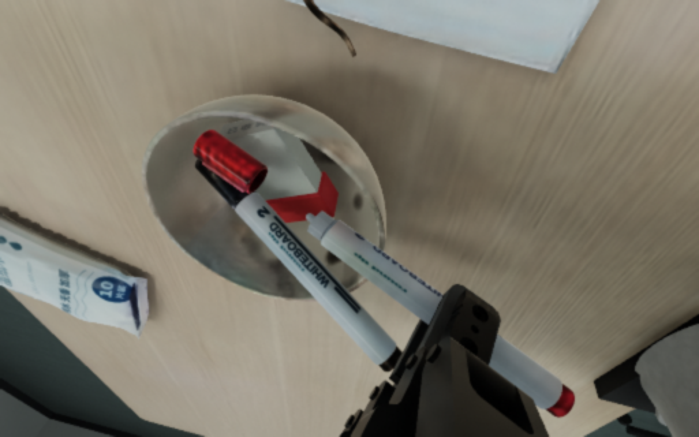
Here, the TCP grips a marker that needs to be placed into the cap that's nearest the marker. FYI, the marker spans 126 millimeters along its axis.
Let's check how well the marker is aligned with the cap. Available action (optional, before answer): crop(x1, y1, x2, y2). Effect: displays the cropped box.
crop(190, 100, 390, 300)
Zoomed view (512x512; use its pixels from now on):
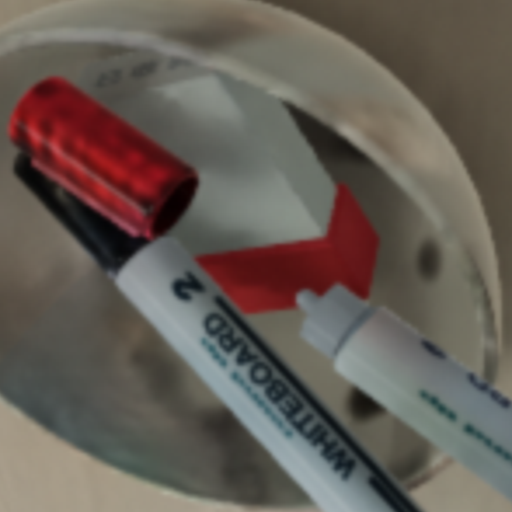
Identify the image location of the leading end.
[298, 294]
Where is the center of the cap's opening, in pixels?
[175, 206]
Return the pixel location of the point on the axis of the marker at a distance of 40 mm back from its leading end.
[486, 432]
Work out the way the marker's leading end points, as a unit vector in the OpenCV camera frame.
[-0.80, -0.58, 0.17]
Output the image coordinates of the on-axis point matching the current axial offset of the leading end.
[299, 292]
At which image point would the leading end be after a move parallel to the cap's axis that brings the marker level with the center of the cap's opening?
[173, 207]
